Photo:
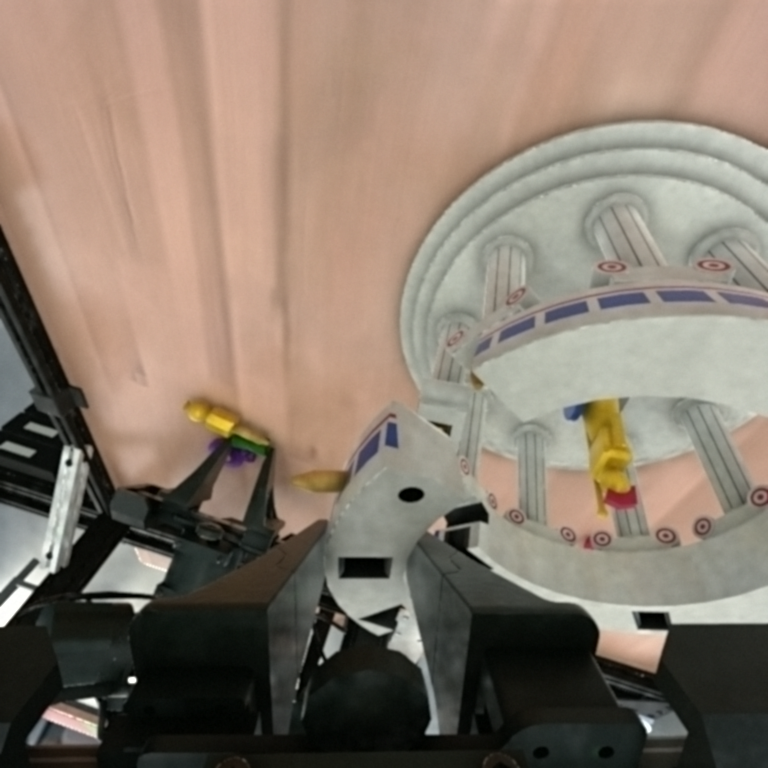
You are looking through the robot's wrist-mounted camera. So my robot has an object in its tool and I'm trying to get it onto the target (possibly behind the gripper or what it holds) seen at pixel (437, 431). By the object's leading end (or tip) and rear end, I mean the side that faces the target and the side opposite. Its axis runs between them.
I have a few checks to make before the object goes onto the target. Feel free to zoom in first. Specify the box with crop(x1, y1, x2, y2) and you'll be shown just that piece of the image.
crop(310, 400, 550, 640)
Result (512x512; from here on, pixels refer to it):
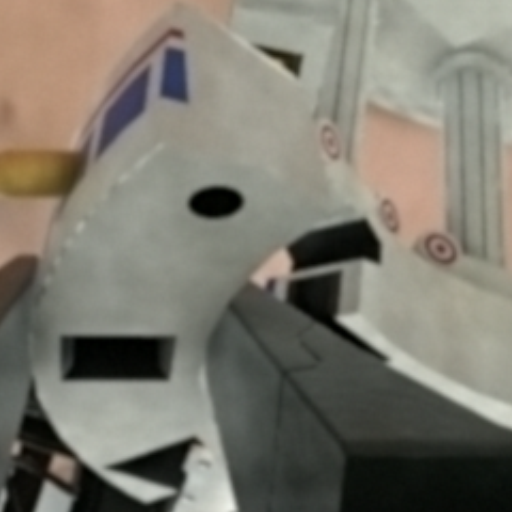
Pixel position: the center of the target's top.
(273, 68)
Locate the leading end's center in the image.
(162, 219)
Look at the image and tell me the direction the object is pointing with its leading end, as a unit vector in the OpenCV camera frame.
[-0.03, -0.64, 0.77]
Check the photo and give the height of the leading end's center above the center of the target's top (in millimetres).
44 mm
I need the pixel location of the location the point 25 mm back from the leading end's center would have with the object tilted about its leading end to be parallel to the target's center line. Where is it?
(127, 342)
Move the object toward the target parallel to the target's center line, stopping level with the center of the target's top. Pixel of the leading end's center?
(208, 58)
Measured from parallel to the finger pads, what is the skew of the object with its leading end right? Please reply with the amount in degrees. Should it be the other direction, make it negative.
-0.5
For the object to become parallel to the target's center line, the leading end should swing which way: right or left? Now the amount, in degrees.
Right, 15.2 degrees
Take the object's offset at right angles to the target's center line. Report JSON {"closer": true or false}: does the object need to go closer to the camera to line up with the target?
{"closer": true}
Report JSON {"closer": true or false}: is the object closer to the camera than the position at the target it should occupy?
{"closer": false}
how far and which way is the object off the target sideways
14 mm left
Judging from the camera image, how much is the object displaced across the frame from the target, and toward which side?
14 mm toward the left
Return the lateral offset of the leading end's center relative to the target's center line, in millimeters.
15 mm
